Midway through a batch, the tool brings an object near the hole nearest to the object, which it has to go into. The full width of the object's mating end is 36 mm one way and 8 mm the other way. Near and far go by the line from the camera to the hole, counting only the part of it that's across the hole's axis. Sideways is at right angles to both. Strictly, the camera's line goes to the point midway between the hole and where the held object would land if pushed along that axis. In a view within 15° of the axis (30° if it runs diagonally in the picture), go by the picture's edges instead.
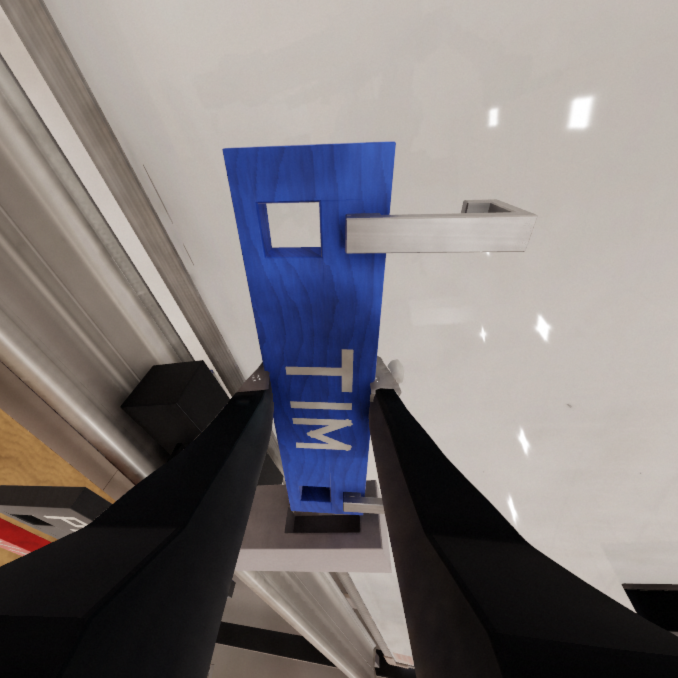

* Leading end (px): [327, 503]
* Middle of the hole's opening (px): [322, 518]
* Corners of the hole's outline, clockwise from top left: [288, 506], [359, 504], [360, 532], [284, 533]
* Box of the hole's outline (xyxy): [284, 504, 360, 533]
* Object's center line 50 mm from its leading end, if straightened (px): [298, 452]
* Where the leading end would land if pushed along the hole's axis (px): [331, 511]
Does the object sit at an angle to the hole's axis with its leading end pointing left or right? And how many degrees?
Left, 12°
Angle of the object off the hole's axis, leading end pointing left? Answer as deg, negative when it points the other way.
12
